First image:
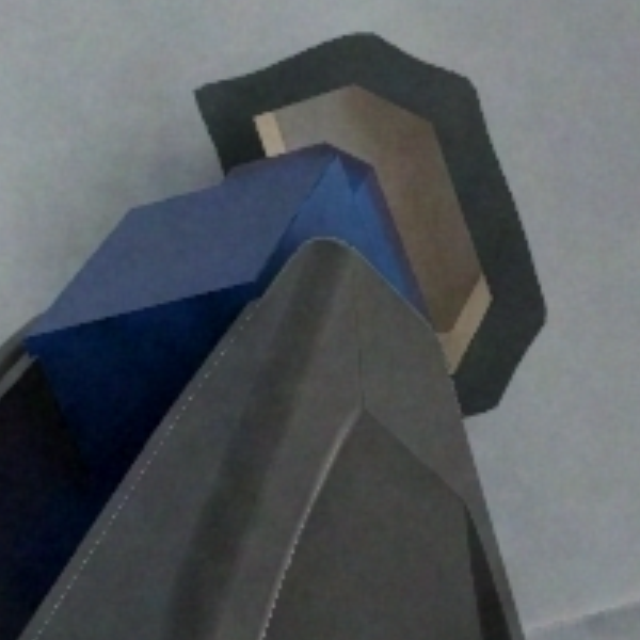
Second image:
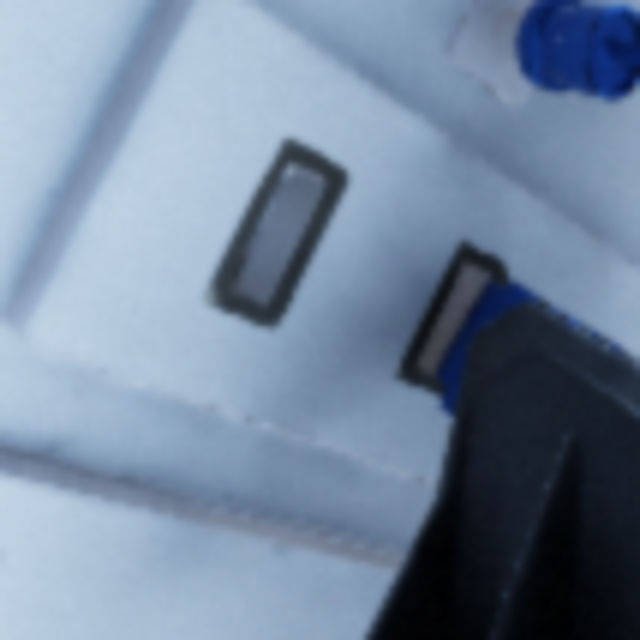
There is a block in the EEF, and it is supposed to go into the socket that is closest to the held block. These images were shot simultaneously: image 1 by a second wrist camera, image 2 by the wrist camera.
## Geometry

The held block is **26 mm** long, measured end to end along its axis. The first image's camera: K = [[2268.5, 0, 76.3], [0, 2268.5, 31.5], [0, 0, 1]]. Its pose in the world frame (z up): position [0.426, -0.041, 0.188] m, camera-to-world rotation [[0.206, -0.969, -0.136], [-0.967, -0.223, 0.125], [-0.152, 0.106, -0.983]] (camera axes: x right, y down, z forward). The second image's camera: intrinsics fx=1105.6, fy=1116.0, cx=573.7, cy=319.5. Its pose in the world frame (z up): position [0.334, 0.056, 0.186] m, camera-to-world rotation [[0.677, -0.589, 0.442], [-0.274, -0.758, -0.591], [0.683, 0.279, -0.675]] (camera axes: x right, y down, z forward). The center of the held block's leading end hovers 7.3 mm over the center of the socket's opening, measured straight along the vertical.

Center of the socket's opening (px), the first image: (382, 240)
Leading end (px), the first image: (346, 282)
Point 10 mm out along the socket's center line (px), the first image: (379, 276)
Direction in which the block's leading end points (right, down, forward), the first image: [0.33, -0.31, 0.89]
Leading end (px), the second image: (480, 336)
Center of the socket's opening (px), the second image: (461, 325)
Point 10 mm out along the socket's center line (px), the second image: (500, 344)
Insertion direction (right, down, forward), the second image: [-0.68, -0.28, 0.67]
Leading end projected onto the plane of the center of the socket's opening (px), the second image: (451, 323)
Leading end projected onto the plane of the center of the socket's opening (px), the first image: (350, 256)
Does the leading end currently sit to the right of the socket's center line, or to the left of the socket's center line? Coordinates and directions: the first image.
Left
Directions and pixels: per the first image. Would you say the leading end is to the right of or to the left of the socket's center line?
Left
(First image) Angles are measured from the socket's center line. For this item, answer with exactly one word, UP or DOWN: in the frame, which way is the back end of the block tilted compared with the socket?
DOWN
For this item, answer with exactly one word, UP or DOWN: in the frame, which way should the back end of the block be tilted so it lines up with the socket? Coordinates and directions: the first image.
UP
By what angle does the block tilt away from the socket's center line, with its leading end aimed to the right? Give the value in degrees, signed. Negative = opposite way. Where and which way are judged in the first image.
11
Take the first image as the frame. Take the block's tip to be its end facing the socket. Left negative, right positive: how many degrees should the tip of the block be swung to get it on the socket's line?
-11°
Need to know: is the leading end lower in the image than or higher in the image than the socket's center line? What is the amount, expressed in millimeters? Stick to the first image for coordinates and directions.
1.0 mm lower
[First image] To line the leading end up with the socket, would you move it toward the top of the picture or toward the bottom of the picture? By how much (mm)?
1.0 mm up
